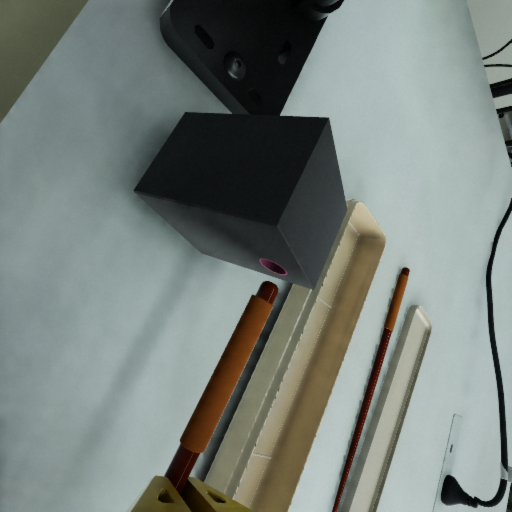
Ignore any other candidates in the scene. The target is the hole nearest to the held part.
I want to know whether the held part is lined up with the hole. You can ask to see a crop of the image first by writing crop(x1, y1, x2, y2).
crop(220, 220, 370, 370)
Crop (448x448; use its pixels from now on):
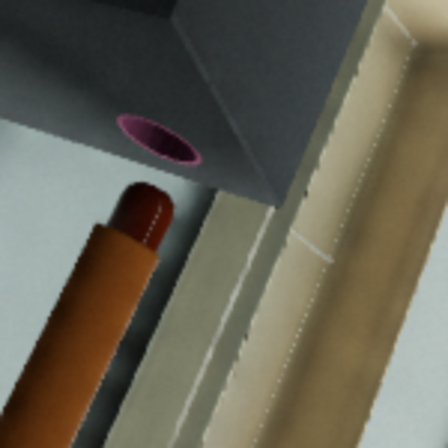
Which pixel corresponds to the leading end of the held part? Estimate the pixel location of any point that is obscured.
(155, 188)
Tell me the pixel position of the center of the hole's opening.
(159, 140)
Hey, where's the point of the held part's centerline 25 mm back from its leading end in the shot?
(63, 373)
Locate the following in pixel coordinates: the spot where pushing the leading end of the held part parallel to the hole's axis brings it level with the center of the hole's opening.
(176, 142)
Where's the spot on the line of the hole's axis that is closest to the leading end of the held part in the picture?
(138, 186)
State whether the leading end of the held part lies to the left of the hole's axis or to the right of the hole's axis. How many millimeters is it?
Right, 2.1 mm
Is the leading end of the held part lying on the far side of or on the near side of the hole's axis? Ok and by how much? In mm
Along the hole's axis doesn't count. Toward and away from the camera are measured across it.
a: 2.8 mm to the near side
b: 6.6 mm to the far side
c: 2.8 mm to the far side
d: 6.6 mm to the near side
a
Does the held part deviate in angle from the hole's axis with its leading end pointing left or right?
Right
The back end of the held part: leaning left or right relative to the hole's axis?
Left
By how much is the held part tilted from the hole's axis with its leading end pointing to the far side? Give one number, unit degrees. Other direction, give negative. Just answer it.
-1
